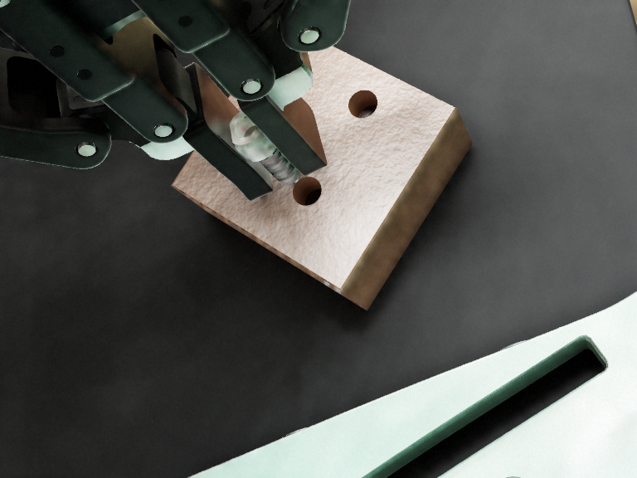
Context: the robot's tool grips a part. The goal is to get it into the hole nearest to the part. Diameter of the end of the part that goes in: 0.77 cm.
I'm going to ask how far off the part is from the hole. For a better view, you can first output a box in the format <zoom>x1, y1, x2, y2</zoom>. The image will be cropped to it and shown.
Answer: <zoom>220, 90, 370, 240</zoom>
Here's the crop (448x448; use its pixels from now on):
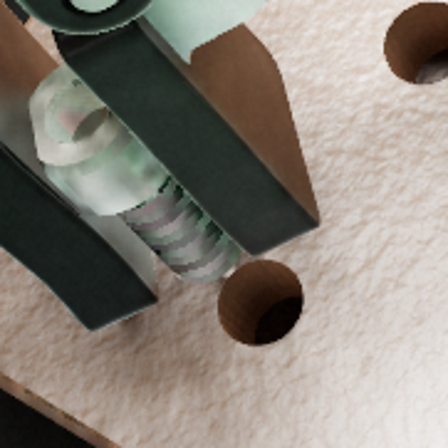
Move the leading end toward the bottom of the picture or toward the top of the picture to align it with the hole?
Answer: Down
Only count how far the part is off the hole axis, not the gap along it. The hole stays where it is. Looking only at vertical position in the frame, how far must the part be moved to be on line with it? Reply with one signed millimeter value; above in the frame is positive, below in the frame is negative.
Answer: -2.0 mm
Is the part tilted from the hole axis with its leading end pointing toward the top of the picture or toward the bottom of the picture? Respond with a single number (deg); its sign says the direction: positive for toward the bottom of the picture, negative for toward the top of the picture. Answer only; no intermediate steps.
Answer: 11.0
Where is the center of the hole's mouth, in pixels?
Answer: (260, 302)
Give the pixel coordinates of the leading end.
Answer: (207, 247)
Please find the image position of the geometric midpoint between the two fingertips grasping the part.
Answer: (184, 193)
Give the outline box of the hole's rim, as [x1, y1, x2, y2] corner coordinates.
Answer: [217, 259, 304, 346]
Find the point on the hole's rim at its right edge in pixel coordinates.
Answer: (304, 298)
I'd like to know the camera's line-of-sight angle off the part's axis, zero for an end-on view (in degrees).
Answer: 40.9°
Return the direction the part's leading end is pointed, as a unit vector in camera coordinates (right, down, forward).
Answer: [0.43, 0.42, 0.80]
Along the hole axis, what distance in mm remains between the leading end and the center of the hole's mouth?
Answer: 11.1 mm
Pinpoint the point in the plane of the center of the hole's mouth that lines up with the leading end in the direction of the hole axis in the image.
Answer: (244, 284)
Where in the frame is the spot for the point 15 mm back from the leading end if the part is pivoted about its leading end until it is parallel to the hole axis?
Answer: (152, 192)
